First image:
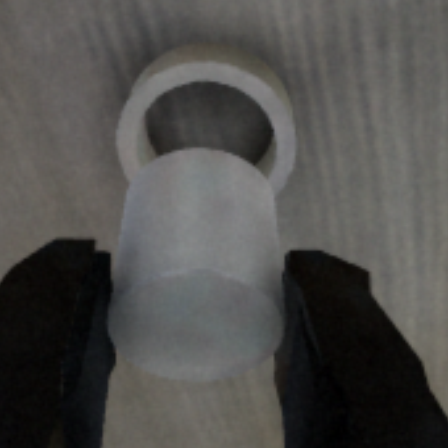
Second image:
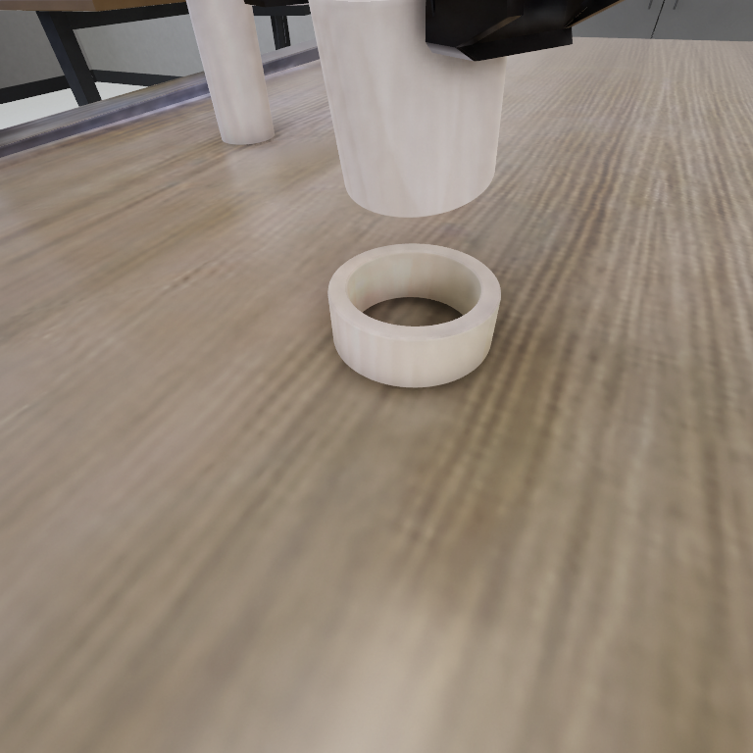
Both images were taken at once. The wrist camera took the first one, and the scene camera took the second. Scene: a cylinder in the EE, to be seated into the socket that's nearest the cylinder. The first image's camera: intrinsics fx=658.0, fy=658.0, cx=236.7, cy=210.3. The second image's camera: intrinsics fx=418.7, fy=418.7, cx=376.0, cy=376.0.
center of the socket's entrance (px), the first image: [206, 149]
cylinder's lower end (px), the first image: [200, 207]
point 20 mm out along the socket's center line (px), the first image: [200, 191]
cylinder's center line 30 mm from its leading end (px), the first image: [197, 331]
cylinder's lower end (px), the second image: [418, 172]
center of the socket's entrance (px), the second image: [413, 283]
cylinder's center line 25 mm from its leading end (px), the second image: [410, 8]
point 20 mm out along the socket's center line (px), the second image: [416, 199]
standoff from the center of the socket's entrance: 25.3 mm
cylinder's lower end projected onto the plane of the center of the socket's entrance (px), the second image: [413, 285]
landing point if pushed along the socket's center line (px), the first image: [208, 151]
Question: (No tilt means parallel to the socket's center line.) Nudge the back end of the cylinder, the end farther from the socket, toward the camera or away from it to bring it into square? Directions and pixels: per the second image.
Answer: Away from it
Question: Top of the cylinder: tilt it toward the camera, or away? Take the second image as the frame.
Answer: Away
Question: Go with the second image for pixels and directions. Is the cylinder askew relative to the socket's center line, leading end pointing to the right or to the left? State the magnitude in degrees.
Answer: right, 5°
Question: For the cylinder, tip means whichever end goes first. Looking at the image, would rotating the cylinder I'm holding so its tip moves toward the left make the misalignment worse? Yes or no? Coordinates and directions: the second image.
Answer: No
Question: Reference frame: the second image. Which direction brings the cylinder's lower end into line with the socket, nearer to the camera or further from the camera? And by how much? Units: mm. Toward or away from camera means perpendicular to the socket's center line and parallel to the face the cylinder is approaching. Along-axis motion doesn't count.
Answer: further, 0.6 mm
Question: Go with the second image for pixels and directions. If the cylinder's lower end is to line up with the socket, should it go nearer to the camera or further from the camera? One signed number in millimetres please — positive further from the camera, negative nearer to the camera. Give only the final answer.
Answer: +0.6
